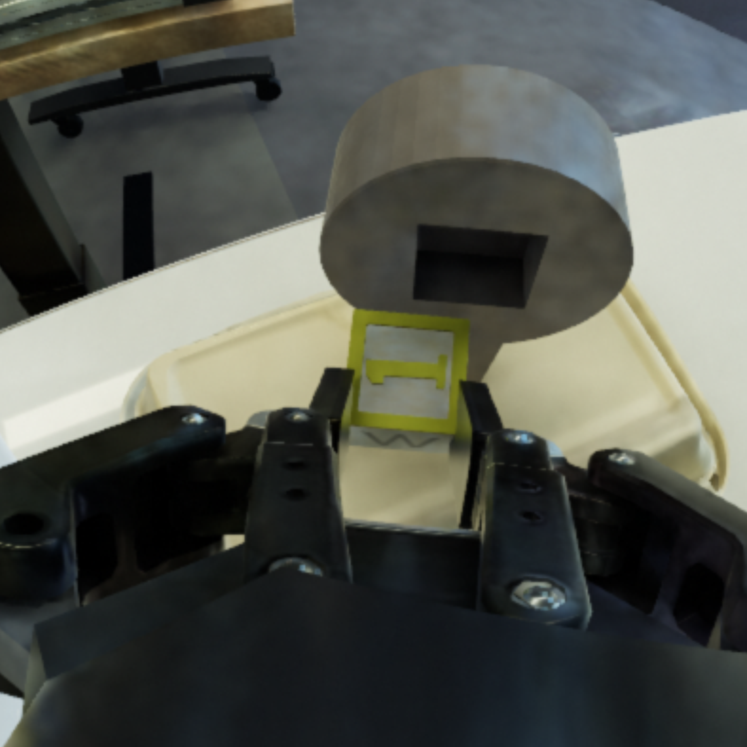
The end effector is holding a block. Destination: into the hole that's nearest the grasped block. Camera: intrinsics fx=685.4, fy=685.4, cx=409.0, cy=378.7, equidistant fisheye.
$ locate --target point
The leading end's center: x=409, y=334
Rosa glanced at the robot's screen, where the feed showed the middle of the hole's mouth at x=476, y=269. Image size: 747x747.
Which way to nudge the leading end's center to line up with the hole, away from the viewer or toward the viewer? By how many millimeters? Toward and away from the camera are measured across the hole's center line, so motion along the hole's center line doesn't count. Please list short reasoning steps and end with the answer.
Leading end at x=409, y=334, hole at x=476, y=269
Gap along the axis ≈ 11.8 mm
Pushed straight in, it lands at x=412, y=296
Its miss has a component of 30.5 px away from the viewer
Scale that way ≈ 2.09 px/mm
Offset = 30.5 / 2.09 = 14.6 mm
Final answer: Toward, 14.6 mm
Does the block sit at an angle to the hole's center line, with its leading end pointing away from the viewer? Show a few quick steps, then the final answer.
If it were straight, the block would be seen about 60° from end-on
It's seen about 71° from end-on
Its back end leans 71 - 60 = 11° away from the viewer, so its leading end points toward the viewer
Final answer: No
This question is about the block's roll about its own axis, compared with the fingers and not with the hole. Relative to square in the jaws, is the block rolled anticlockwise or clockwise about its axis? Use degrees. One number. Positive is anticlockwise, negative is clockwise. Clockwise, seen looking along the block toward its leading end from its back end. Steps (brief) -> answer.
Across its leading end, its midline runs from x=355, y=329 to x=463, y=338
Square in the fingers, that would run from x=355, y=328 to x=462, y=339
So it's rolled about 2° anticlockwise
Final answer: 2
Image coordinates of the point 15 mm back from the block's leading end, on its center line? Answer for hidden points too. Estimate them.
x=404, y=388
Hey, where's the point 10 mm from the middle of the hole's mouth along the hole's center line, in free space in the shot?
x=475, y=302
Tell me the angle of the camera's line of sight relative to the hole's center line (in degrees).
55°
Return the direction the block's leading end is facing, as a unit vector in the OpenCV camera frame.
[0.08, -0.96, 0.26]
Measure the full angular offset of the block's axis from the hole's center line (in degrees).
11°
